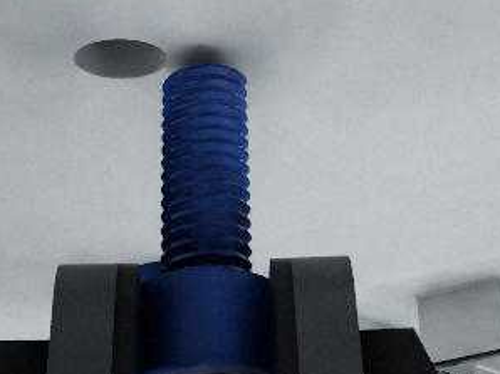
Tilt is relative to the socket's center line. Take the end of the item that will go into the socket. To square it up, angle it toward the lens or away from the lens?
Toward the lens
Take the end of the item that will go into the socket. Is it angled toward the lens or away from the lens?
Away from the lens
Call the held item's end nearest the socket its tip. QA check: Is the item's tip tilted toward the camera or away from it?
The tip is tilted 2° away from the camera.
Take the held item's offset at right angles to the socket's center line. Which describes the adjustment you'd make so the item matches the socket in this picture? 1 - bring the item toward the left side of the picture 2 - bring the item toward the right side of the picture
1
